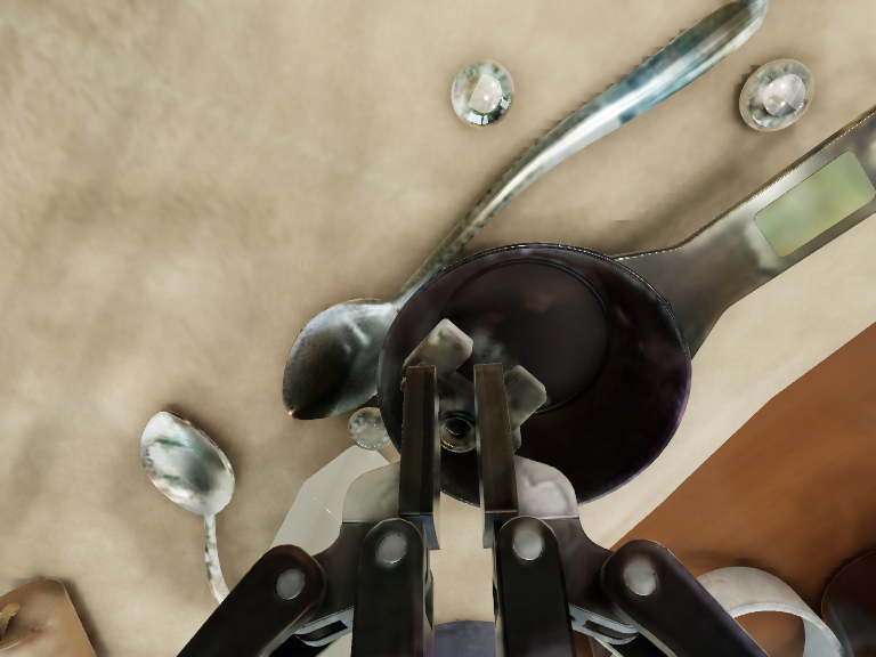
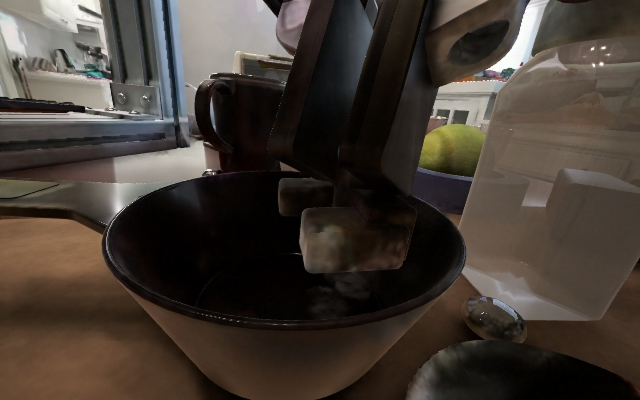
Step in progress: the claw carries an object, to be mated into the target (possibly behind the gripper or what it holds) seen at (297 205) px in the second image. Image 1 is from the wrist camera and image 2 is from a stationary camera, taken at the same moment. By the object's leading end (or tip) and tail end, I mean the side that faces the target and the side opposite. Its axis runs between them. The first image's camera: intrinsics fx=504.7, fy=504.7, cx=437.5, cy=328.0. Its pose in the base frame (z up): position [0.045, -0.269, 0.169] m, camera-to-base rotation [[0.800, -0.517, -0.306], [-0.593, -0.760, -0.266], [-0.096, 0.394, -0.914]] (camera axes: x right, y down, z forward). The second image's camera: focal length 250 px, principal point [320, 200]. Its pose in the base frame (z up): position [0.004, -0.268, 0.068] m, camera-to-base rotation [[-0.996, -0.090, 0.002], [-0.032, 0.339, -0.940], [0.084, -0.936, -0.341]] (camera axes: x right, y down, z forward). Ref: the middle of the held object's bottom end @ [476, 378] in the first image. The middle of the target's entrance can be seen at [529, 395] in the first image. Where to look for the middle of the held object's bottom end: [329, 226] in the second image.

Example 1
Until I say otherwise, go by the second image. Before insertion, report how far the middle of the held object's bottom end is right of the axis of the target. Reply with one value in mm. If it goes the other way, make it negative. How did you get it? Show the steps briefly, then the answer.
Leading end at [329, 226], target at [297, 205]
Gap along the axis ≈ 0.6 mm
Pushed straight in, it lands at [328, 228]
Its miss has a component of 32.7 px right
Scale that way ≈ 3.59 px/mm
Offset = 32.7 / 3.59 = 9.1 mm
Answer: +9.1
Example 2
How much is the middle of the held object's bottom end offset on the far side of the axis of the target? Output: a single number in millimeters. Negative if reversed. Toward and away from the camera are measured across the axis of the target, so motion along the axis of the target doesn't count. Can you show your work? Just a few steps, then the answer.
The second image: leading end at [329, 226], target at [297, 205]
The first image: leading end at [476, 378], target at [529, 395]
Let g be the gap along the axis, d the offset away from the second image's camera, and s the offset to the right in the second image
s ≈ 9.1 mm
In the second image it looks -4.6 mm out along the axis: 0.93 g + 0.37 d - 0.02 s = -4.6
In the first image it looks -6.4 mm out along the axis: 0.51 g + 0.76 d + 0.4 s = -6.4
Solving: g = 0.7 mm, d = -13.7 mm
Answer: -13.7
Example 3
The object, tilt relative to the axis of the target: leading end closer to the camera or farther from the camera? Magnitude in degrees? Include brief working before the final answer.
Leading end at [329, 226]
20 mm back along its center line: [338, 146]
If it were straight, that would be at [337, 146]
The difference has a component of 0.1 px closer to the camera
At about 0.69 px/mm, that's 0.1 / 0.69 = 0.1 mm
Its tail end leans asin(0.1 / 20) = 0° that way
Answer: 0°
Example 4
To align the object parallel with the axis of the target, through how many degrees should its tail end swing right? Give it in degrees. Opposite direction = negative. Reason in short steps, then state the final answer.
Leading end at [329, 226]
20 mm back along its center line: [338, 146]
If it were straight, that would be at [337, 146]
The difference has a component of 1.0 px right
At about 4.43 px/mm, that's 1.0 / 4.43 = 0.2 mm
Its tail end leans asin(0.2 / 20) = 1° that way, so its leading end points left
Answer: -1
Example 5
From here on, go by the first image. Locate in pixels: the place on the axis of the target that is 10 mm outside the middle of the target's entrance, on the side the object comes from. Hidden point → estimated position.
[532, 414]
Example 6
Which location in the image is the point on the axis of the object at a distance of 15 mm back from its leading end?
[474, 406]
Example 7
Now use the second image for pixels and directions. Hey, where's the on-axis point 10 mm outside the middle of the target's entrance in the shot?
[299, 173]
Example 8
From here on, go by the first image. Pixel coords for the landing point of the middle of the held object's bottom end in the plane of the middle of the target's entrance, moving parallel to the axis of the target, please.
[476, 377]
